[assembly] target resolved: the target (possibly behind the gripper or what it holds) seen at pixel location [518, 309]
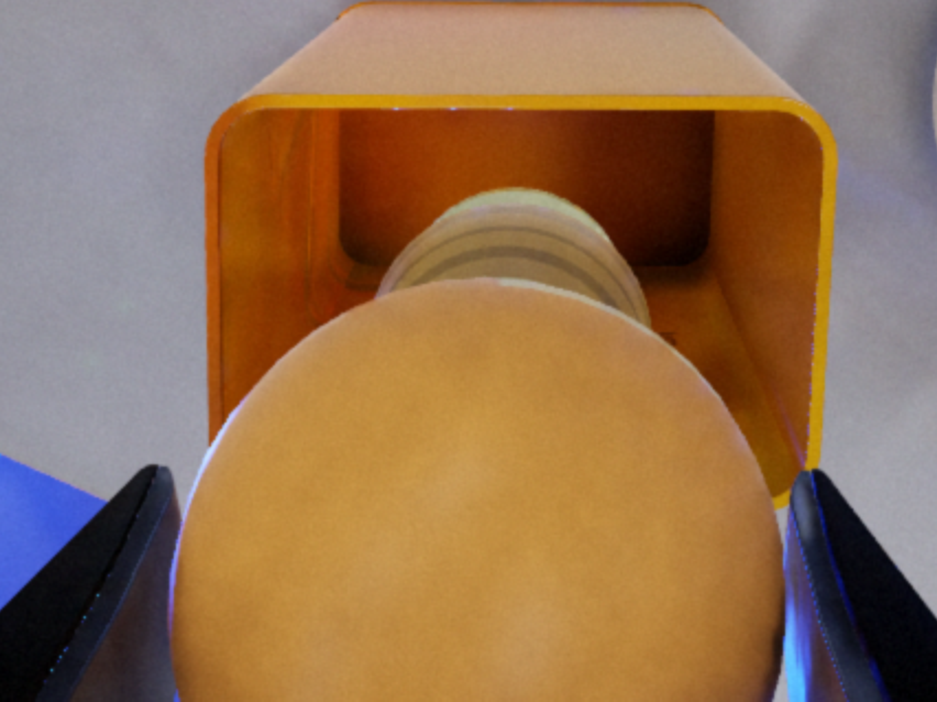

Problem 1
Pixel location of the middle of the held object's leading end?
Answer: (515, 297)

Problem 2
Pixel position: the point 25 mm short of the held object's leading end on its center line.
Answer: (509, 352)

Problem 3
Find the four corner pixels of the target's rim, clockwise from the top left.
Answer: (211, 106), (825, 110), (809, 501), (223, 501)

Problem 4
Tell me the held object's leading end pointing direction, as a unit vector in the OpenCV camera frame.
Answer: [-0.01, -0.09, 1.00]

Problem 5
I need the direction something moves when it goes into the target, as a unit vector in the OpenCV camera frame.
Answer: [-0.02, -0.16, 0.99]

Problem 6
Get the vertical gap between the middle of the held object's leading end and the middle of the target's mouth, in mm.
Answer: 2.3

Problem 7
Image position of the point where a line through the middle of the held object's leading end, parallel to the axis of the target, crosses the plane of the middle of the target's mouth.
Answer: (515, 291)

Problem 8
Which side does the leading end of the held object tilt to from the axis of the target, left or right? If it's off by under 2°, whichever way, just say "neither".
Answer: neither

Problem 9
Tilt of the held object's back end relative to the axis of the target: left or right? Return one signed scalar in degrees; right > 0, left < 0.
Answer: -1

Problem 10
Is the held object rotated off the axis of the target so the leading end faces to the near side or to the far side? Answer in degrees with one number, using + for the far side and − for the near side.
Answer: 4

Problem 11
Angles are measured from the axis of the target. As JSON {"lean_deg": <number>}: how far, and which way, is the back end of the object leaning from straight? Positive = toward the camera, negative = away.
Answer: {"lean_deg": 4}

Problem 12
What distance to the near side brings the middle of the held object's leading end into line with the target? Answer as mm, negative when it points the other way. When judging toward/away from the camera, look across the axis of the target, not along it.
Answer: -2.5

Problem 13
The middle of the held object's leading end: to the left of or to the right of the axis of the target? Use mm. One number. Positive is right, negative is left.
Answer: -0.5

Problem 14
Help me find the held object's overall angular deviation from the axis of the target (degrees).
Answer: 4
